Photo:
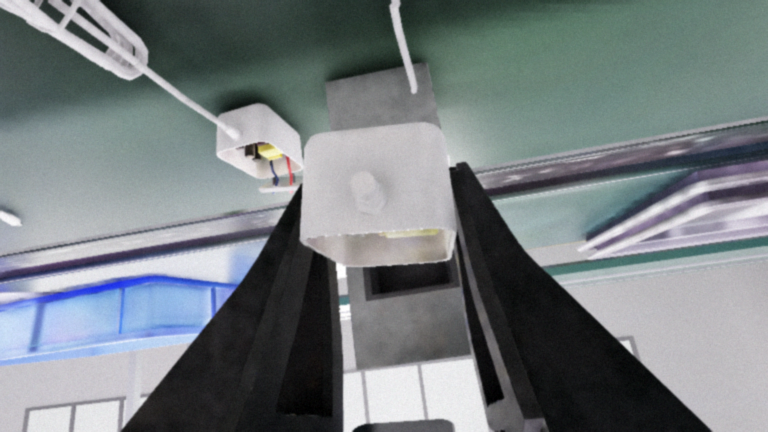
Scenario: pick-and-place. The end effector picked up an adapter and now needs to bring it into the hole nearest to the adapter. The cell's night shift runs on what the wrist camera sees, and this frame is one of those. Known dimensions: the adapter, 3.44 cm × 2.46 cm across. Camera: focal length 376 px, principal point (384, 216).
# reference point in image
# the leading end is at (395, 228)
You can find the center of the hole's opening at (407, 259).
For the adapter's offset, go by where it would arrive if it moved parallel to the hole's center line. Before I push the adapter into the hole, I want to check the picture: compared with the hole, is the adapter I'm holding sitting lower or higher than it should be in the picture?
higher

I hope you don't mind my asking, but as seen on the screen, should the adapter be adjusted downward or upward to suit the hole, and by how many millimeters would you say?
Downward, 2.2 mm

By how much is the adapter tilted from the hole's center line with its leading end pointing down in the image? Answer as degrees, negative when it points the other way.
-1

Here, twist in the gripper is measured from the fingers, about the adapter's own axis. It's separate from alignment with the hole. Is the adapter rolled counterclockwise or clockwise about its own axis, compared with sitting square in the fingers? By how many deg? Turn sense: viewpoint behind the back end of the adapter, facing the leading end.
3° clockwise

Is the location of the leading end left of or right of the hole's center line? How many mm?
0.9 mm left

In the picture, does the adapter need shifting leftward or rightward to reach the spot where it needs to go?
It needs shifting rightward.

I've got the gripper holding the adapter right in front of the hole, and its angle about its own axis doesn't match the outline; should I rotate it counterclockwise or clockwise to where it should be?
Rotate it 6° counterclockwise.

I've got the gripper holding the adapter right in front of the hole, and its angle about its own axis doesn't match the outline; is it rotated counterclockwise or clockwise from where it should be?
It's rotated 6° clockwise from where it should be.

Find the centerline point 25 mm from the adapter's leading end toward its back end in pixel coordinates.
(385, 207)

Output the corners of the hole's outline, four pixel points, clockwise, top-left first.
(364, 237), (442, 224), (453, 282), (372, 295)

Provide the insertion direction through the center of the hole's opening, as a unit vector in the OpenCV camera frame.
[0.13, 0.28, 0.95]

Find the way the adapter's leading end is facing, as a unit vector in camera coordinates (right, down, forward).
[0.14, 0.26, 0.96]

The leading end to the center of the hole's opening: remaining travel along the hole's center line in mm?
Hard to tell from nearly end-on: probably 42 to 60 mm. A look from the side would help.

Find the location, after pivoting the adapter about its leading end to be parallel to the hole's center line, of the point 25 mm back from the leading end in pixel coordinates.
(385, 206)

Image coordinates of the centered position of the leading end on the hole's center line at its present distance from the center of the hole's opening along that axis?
(397, 235)

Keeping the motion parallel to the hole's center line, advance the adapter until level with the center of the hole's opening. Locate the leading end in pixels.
(405, 254)

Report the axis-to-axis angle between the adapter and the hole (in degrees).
1
